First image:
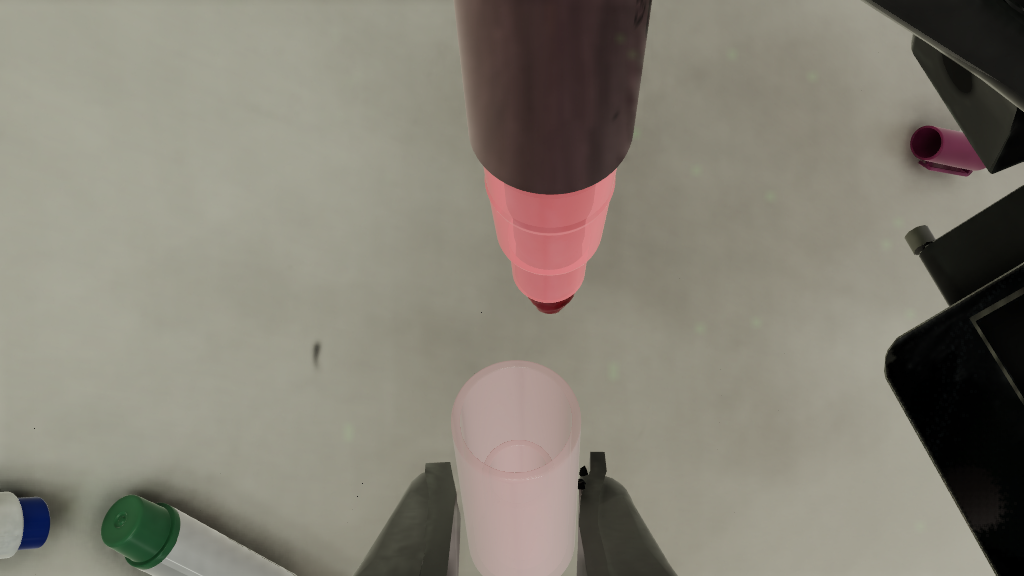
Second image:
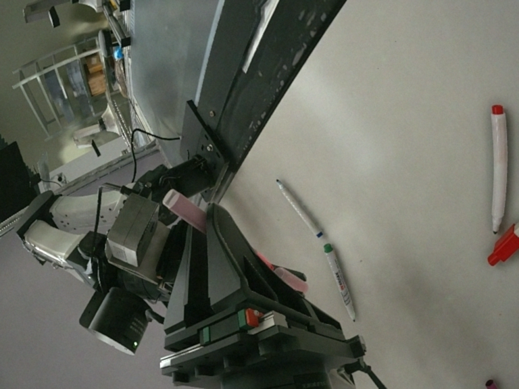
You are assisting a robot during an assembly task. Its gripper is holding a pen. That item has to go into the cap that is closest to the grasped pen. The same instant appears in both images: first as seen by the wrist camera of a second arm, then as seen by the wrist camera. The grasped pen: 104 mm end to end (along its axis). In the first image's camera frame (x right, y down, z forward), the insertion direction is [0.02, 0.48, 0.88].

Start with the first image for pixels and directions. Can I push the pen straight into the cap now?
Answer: No. Shift the pen 3.4 mm left and 4.8 mm towards the camera. Then guide it straight in.
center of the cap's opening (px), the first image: [515, 418]
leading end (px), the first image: [551, 305]
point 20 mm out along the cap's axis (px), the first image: [511, 325]
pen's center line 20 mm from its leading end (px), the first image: [554, 179]
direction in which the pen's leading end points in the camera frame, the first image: [0.02, 0.47, 0.88]
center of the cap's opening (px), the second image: [278, 273]
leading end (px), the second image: [272, 269]
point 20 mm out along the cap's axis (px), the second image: [264, 264]
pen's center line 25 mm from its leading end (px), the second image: [252, 256]
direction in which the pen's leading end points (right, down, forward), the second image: [0.64, 0.58, 0.51]
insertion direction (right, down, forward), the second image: [0.63, 0.58, 0.51]
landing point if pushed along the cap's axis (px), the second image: [282, 276]
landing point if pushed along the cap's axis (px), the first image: [550, 372]
